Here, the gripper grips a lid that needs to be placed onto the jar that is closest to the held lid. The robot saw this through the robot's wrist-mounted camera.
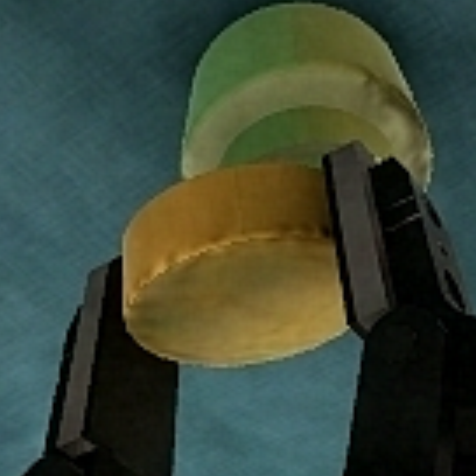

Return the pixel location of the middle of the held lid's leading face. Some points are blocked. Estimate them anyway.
[246, 236]

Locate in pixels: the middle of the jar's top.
[313, 224]

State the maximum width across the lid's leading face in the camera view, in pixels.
246 px

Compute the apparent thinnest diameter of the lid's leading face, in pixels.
130 px

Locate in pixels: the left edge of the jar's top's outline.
[213, 232]

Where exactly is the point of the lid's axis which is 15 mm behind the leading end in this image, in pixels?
[257, 309]

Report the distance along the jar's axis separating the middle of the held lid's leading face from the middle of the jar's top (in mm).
11.4 mm

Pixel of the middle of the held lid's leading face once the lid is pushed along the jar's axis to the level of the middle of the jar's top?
[245, 198]

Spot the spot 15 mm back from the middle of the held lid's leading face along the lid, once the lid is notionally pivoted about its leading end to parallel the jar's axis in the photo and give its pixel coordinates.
[247, 294]

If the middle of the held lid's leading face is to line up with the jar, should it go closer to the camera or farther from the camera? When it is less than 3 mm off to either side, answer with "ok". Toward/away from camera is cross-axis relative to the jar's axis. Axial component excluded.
farther

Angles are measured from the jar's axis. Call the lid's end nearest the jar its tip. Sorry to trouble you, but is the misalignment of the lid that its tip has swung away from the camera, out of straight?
No

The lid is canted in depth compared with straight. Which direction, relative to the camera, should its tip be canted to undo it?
Away from the camera

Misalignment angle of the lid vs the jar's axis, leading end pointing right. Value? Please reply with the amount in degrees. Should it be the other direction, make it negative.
-6

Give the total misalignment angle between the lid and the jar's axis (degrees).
18°
